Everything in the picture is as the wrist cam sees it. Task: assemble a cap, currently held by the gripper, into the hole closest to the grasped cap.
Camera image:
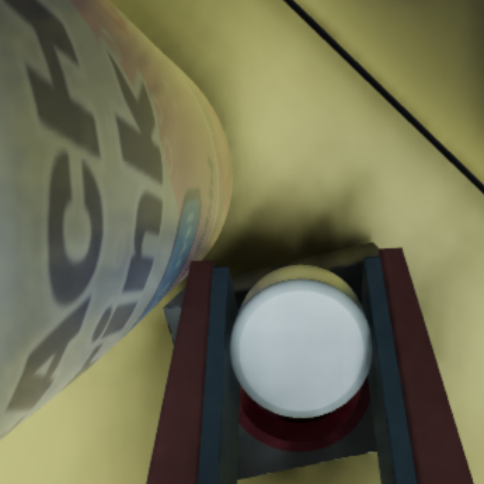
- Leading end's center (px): (301, 327)
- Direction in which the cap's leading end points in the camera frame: [0.04, -0.20, 0.98]

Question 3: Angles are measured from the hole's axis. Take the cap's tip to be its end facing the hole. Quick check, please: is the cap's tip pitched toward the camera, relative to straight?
No

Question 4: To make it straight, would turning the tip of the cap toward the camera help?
Yes

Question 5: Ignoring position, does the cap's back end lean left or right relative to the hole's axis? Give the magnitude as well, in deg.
0 degrees
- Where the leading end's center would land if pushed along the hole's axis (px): (301, 309)
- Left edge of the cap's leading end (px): (237, 325)
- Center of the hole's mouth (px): (297, 383)
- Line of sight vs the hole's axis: 19 degrees
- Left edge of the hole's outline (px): (235, 381)
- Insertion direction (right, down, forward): [0.05, -0.23, 0.97]
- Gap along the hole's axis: 17.5 mm
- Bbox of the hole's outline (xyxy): [235, 322, 360, 441]

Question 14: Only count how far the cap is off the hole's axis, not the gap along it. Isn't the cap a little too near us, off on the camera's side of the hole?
Yes

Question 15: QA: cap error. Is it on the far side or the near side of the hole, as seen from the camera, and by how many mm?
Near side, 18.4 mm
